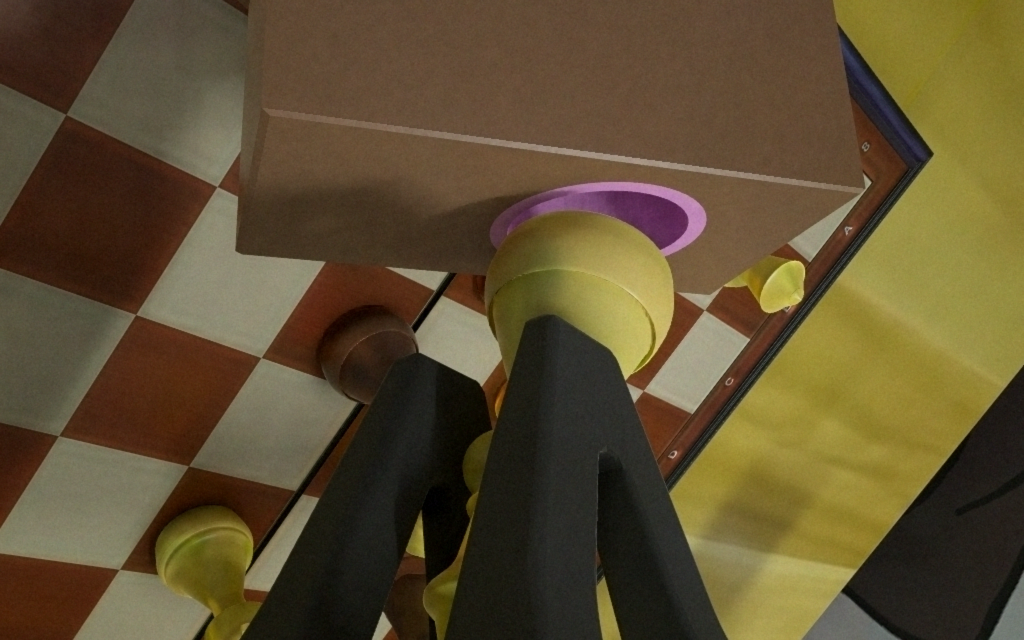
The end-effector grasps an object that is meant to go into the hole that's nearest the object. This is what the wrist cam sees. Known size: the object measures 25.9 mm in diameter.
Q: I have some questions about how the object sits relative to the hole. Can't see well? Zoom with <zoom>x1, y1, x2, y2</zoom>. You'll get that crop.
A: <zoom>440, 150, 800, 510</zoom>
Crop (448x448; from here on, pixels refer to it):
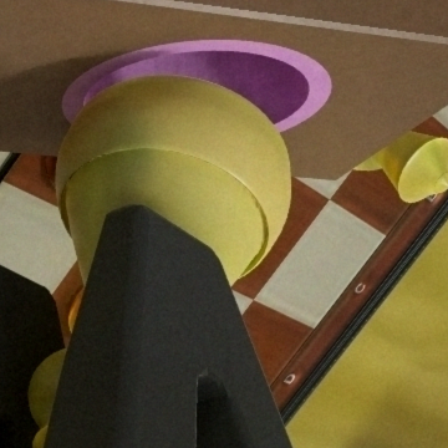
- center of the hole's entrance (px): (195, 101)
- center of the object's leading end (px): (179, 153)
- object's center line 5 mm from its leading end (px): (171, 186)
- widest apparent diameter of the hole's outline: 226 px
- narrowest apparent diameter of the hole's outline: 91 px
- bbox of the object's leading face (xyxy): [71, 69, 291, 227]
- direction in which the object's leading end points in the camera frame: [0.22, -0.74, 0.64]
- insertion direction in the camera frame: [-0.04, -0.95, 0.32]
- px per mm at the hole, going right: 8.5
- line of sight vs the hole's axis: 66°
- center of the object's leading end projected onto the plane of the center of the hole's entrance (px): (175, 86)
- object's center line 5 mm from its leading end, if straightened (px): (182, 195)

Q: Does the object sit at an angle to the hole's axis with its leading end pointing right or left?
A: right

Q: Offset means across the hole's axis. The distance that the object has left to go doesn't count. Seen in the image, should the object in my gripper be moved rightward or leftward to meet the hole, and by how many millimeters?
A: Rightward, 2.3 mm

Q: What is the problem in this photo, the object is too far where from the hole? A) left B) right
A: A

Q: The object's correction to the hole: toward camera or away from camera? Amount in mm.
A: Away from camera, 4.6 mm.

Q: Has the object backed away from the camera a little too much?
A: No

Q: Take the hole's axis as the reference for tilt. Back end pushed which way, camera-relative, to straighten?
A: Away from the camera.
